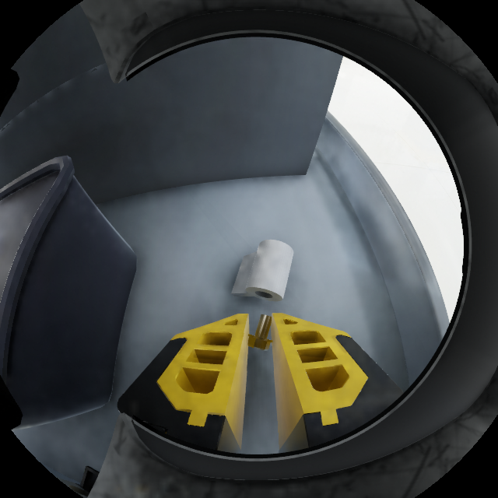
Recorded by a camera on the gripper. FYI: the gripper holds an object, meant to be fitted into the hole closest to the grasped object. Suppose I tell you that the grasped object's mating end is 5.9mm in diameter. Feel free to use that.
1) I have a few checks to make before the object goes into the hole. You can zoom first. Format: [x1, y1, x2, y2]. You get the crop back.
[230, 270, 330, 370]
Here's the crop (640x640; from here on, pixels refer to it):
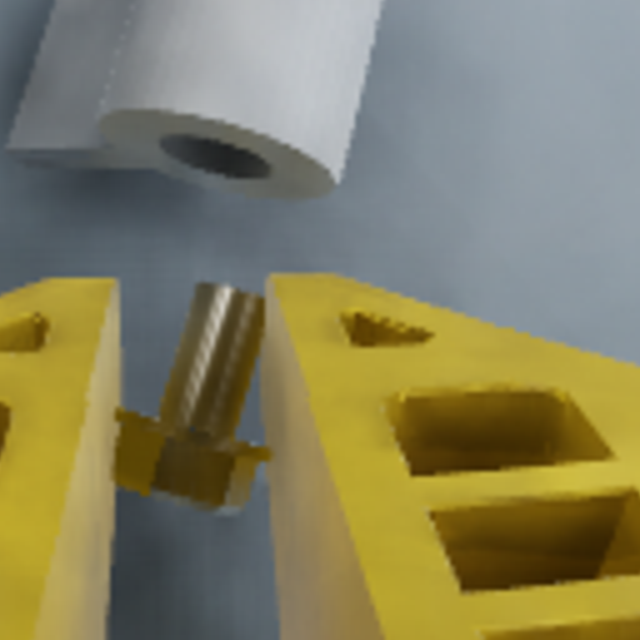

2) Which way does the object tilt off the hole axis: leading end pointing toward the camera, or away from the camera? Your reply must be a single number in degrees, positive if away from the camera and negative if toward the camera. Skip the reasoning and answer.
-5
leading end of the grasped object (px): [234, 292]
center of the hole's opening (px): [215, 157]
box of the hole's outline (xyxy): [158, 134, 273, 179]
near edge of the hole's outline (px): [219, 140]
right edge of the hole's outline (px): [273, 172]
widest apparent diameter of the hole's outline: 118 px
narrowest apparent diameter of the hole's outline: 32 px
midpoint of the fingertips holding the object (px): [191, 329]
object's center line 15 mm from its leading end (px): [180, 478]
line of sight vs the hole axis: 74°
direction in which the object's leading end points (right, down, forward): [0.28, -0.88, 0.37]
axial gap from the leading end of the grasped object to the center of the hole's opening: 10.6 mm
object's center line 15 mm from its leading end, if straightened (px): [180, 478]
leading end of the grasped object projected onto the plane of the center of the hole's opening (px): [269, 165]
